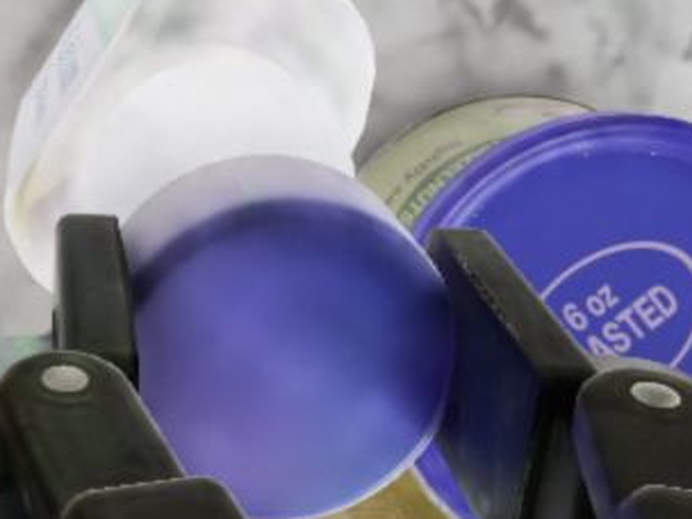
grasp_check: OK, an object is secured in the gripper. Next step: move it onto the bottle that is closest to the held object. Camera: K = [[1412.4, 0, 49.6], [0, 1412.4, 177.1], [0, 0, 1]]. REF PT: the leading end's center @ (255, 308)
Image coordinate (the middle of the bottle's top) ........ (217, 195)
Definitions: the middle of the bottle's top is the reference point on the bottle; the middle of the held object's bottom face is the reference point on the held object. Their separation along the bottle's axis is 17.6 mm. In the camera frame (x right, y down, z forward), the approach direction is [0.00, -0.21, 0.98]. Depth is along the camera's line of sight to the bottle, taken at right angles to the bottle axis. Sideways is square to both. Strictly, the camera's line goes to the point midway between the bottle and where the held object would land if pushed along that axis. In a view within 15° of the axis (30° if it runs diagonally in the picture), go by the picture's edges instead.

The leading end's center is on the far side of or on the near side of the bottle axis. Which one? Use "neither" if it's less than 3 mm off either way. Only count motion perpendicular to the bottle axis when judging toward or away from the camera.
Far side

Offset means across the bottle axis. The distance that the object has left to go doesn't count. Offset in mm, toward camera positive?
-10 mm

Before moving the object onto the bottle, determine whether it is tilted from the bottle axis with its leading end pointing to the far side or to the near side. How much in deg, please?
Near side, 7°

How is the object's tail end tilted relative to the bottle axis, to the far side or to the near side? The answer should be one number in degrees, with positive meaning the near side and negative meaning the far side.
-7
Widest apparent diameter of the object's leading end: 330 px
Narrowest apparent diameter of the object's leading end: 293 px
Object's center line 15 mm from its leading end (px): (279, 362)
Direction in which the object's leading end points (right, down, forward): [-0.05, -0.31, 0.95]
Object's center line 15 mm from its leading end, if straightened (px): (274, 348)
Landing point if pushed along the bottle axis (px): (236, 268)
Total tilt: 7°
